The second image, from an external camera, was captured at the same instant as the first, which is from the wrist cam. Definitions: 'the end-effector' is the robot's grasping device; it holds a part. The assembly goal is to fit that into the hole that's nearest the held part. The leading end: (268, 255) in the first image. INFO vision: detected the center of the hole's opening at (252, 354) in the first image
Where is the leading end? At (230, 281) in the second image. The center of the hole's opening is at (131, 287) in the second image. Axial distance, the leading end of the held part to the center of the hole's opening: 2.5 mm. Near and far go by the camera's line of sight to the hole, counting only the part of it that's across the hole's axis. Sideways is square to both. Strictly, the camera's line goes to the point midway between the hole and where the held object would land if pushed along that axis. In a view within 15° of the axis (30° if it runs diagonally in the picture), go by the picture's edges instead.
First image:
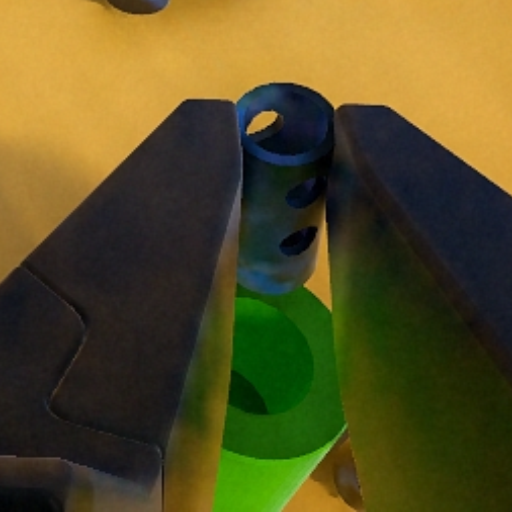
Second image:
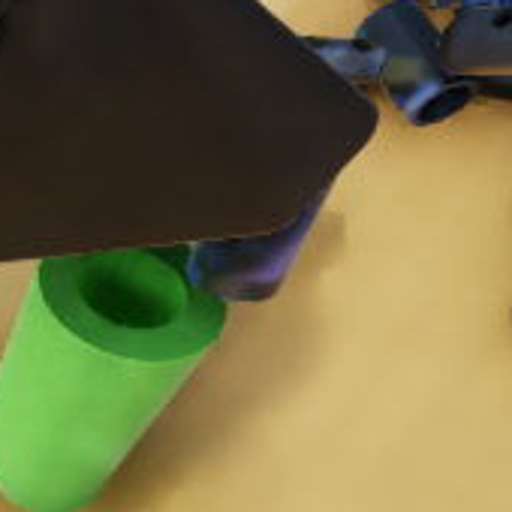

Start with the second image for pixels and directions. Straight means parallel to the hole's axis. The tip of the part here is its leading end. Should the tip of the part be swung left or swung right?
It should be swung left.
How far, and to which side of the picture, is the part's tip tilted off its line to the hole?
9° to the right
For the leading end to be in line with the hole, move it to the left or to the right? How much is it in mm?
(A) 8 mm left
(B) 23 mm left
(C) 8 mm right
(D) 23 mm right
A
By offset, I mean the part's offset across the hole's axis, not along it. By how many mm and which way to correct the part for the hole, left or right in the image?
8 mm left
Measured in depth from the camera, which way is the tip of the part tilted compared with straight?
Toward the camera
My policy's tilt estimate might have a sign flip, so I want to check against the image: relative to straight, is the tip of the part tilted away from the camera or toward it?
The tip is tilted toward the camera.
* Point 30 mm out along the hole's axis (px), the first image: (395, 132)
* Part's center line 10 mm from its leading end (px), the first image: (277, 185)
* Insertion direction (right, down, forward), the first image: [-0.28, 0.67, 0.68]
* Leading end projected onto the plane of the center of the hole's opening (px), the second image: (218, 296)
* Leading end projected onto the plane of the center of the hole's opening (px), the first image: (259, 271)
